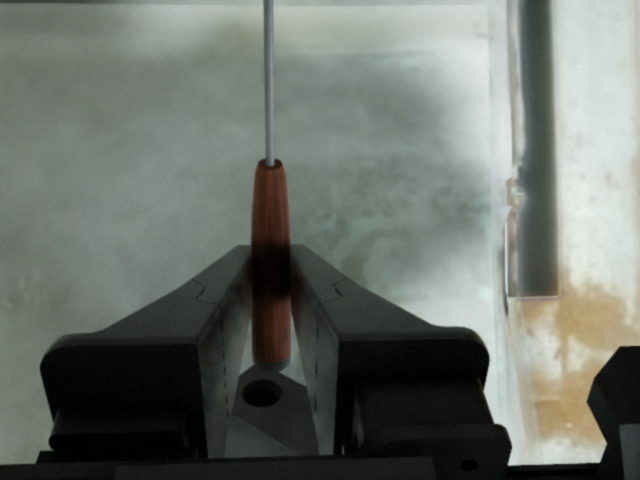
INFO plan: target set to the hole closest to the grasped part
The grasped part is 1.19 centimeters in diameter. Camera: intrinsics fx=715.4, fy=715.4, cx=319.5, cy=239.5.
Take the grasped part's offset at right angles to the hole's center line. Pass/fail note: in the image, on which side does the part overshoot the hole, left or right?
Right
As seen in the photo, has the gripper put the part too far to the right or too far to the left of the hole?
It has put it too far to the right.
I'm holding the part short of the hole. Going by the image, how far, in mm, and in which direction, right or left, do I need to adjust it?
3 mm, left
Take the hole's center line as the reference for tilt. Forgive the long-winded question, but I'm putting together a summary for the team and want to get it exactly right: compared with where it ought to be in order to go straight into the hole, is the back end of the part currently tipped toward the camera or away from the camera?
Toward
